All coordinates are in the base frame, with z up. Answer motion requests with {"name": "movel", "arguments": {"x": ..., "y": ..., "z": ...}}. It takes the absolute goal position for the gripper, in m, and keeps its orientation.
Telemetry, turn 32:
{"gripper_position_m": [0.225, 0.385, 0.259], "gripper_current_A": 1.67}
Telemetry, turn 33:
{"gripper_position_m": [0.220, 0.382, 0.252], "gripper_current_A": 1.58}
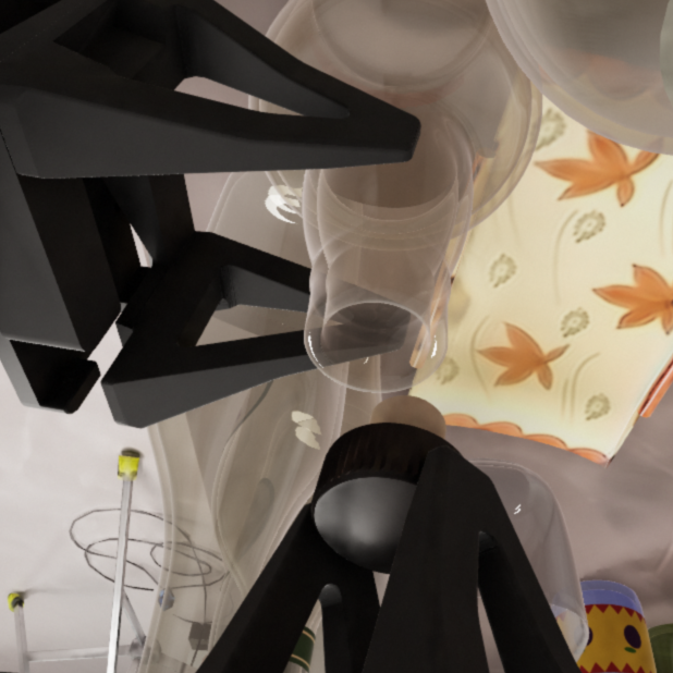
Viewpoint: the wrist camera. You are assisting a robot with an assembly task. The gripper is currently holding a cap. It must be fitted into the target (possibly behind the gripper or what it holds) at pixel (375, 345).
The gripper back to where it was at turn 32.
{"name": "movel", "arguments": {"x": 0.225, "y": 0.385, "z": 0.259}}
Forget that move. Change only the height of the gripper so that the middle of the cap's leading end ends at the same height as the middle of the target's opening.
{"name": "movel", "arguments": {"x": 0.220, "y": 0.382, "z": 0.239}}
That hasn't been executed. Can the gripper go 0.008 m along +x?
{"name": "movel", "arguments": {"x": 0.228, "y": 0.382, "z": 0.252}}
